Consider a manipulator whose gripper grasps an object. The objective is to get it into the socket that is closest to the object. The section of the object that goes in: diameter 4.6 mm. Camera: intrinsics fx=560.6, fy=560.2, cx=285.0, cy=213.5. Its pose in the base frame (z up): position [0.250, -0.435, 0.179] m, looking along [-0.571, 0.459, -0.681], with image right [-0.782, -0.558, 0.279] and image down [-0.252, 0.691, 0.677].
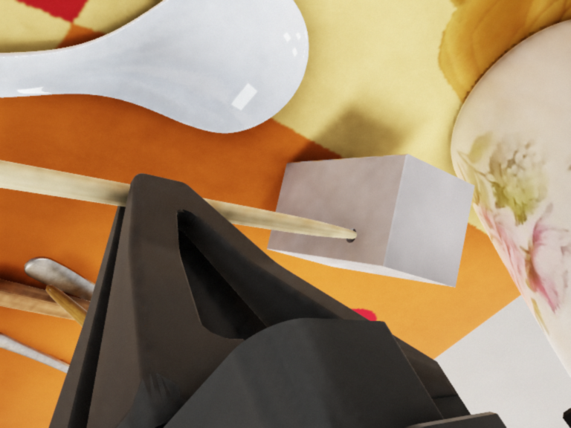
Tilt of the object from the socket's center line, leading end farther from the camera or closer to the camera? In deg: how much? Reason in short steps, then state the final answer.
Leading end at [354, 235]
50 mm back along its center line: [242, 216]
If it were straight, that would be at [232, 195]
The difference has a component of 13.4 px closer to the camera
At about 1.76 px/mm, that's 13.4 / 1.76 = 7.6 mm
Its tail end leans asin(7.6 / 50) = 9° that way, so its leading end points farther from the camera
So: 9° farther
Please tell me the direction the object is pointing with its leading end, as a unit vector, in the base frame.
[-0.98, 0.01, -0.18]
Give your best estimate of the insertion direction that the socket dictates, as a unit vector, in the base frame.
[-1.00, 0.00, 0.00]
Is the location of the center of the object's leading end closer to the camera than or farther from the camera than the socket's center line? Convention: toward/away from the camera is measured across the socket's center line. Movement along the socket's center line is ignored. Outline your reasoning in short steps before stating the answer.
Leading end at [354, 235], socket at [351, 235]
Gap along the axis ≈ 2.9 mm
Pushed straight in, it lands at [360, 237]
Its miss has a component of 9.7 px closer to the camera
Scale that way ≈ 1.96 px/mm
Offset = 9.7 / 1.96 = 4.9 mm
So: closer
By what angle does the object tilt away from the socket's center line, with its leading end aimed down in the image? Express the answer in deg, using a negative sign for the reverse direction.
-5
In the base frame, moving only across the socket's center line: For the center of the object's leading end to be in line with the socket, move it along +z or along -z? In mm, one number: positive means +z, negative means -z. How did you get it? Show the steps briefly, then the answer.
Move down in the image ≈ 0.5 mm, along [0.00, 0.83, 0.56]
Move farther from the camera ≈ 5.0 mm, along [0.00, 0.56, -0.83]
z: 0.5 × 0.56 + 5.0 × -0.83 = -3.9 mm
So: -3.9
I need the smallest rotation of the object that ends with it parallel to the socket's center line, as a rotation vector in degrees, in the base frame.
[0, 10, 0]
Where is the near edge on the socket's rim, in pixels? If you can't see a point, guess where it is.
[355, 237]
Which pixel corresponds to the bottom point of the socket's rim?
[348, 242]
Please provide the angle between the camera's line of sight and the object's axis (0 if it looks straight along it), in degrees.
39
